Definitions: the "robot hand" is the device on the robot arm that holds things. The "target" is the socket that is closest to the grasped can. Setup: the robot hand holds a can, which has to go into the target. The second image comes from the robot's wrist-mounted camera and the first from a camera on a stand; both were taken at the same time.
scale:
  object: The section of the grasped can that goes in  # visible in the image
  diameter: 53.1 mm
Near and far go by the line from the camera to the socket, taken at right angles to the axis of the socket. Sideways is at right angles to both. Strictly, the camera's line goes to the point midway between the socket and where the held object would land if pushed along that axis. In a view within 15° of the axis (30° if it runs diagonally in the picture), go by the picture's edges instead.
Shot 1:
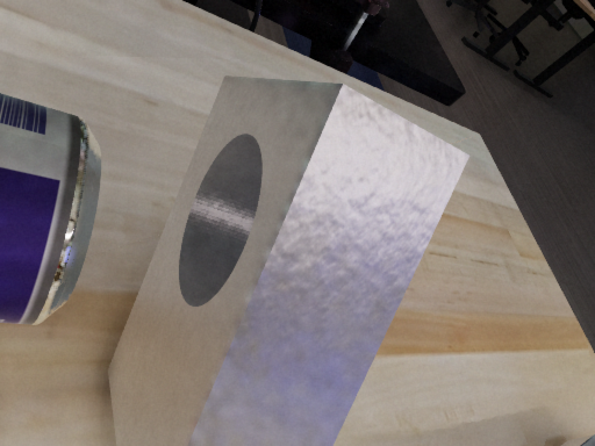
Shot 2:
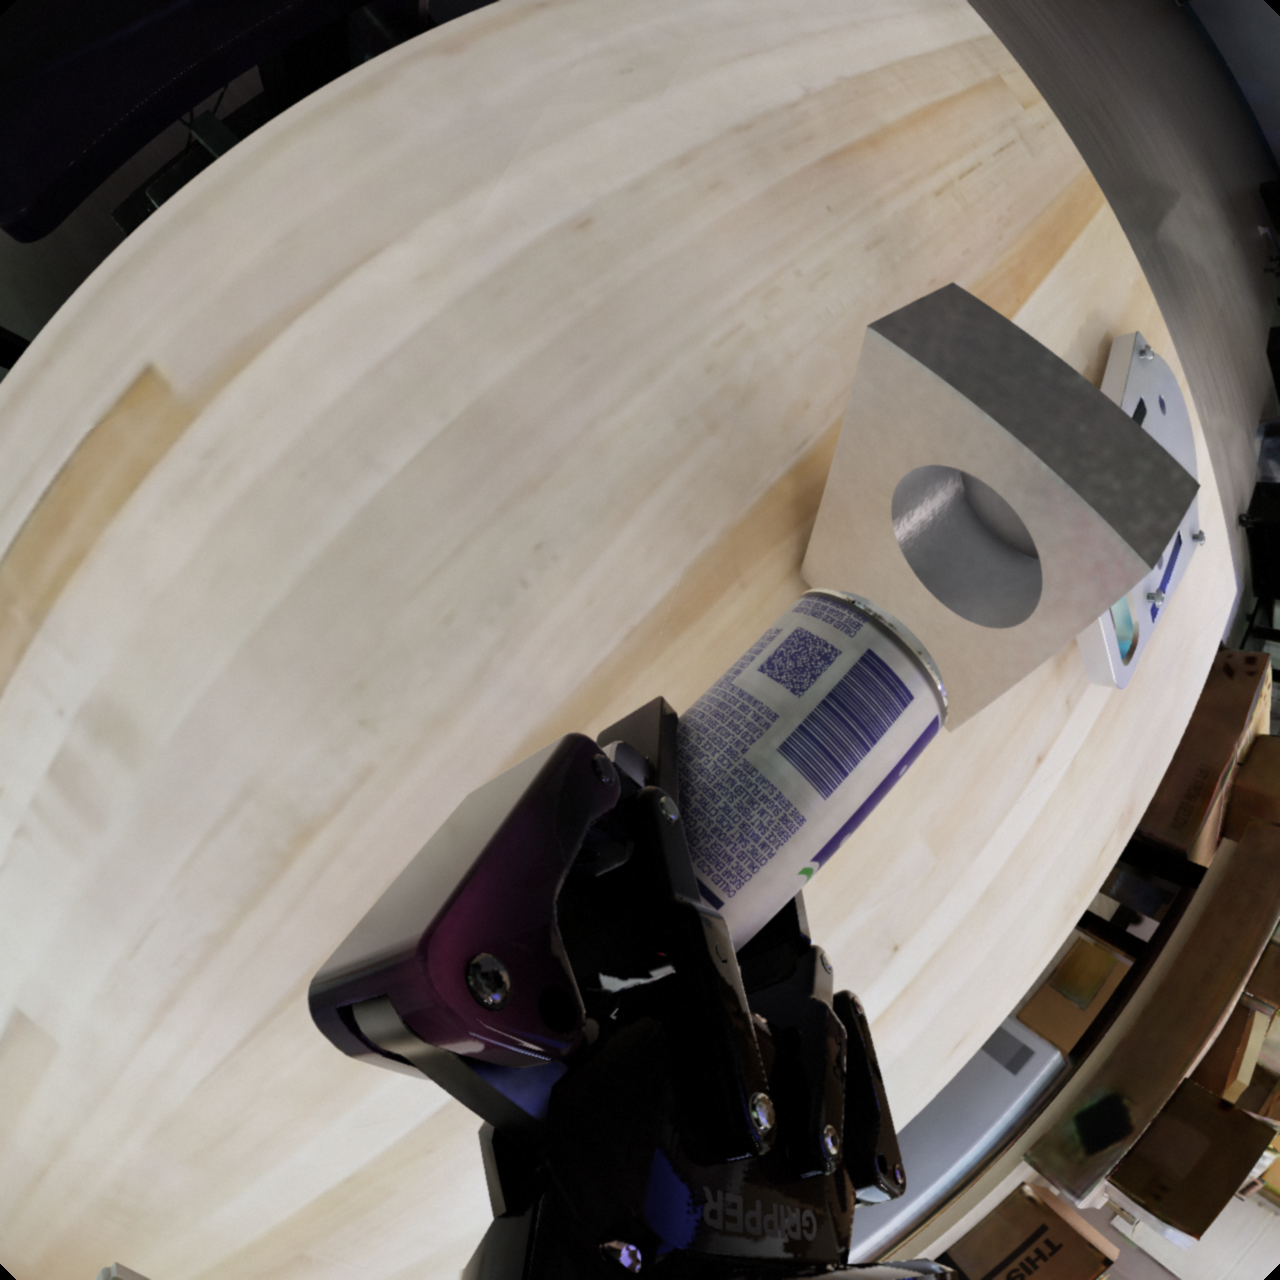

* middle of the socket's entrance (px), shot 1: (215, 217)
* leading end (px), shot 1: (76, 222)
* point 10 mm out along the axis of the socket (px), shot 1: (184, 207)
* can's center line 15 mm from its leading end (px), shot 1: (10, 210)
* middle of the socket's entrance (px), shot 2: (962, 550)
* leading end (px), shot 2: (880, 650)
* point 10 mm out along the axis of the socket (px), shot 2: (942, 569)
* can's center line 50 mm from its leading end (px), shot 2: (757, 784)
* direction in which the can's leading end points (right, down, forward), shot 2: [0.72, -0.68, 0.15]
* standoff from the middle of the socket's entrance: 36.1 mm
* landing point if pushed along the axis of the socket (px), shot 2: (956, 579)
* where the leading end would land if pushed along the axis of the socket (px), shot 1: (203, 257)
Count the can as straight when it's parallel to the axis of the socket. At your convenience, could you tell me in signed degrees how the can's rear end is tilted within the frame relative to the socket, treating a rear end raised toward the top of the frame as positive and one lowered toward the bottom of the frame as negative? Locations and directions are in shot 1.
-6°
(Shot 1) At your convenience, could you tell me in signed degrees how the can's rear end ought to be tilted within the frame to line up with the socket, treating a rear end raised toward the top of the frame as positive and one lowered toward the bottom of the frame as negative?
+6°
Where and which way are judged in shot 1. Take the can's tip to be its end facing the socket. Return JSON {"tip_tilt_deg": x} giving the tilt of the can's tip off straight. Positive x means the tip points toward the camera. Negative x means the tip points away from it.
{"tip_tilt_deg": -4}
